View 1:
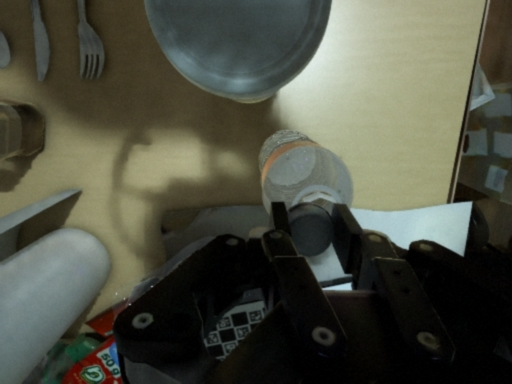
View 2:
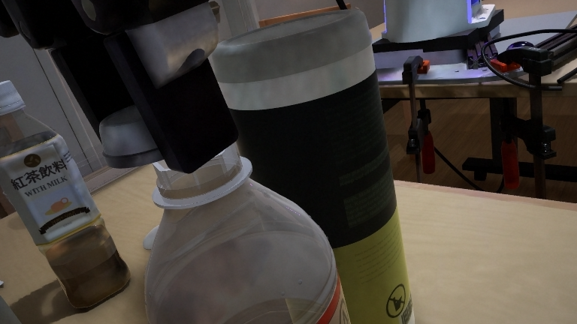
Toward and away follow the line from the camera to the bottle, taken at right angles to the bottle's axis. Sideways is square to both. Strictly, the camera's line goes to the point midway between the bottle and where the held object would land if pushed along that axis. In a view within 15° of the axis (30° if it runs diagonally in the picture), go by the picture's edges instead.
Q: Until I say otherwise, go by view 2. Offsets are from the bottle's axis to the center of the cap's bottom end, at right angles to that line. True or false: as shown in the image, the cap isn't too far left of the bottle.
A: False
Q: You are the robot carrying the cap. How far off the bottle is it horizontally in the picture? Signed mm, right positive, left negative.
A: -8.9 mm
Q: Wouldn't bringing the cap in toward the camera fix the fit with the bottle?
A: Yes
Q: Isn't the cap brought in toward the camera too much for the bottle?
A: No
